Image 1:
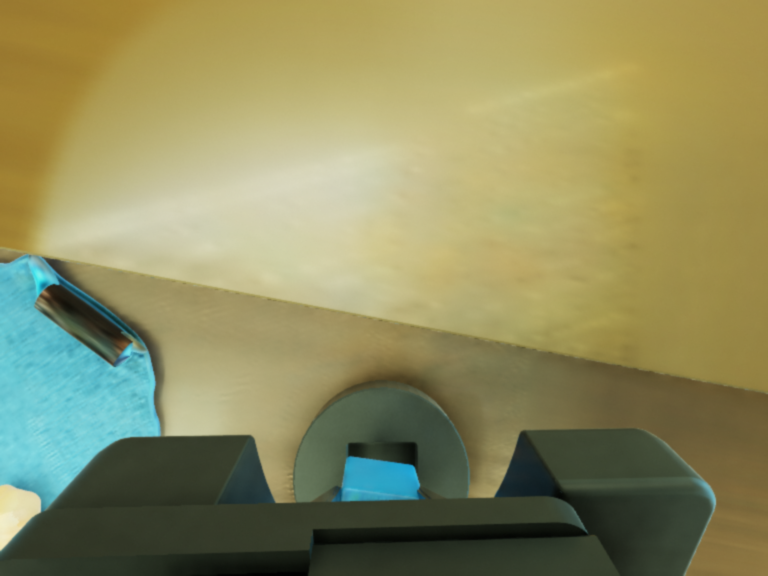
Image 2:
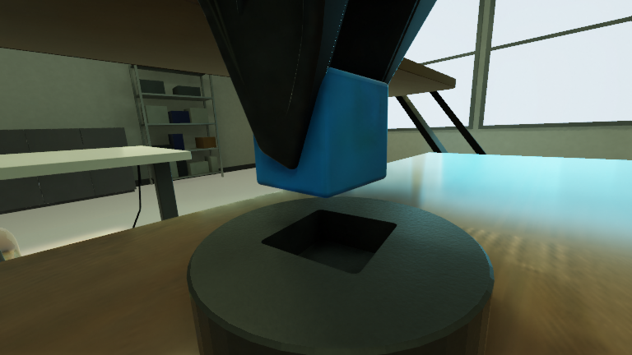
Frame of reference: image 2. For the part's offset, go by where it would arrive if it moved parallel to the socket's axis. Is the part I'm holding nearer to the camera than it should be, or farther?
It's nearer than it should be.
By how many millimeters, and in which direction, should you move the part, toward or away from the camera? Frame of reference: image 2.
1.6 mm away from the camera
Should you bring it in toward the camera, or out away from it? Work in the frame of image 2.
Out away from it
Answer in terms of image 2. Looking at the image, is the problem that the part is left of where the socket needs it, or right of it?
It's left of it.
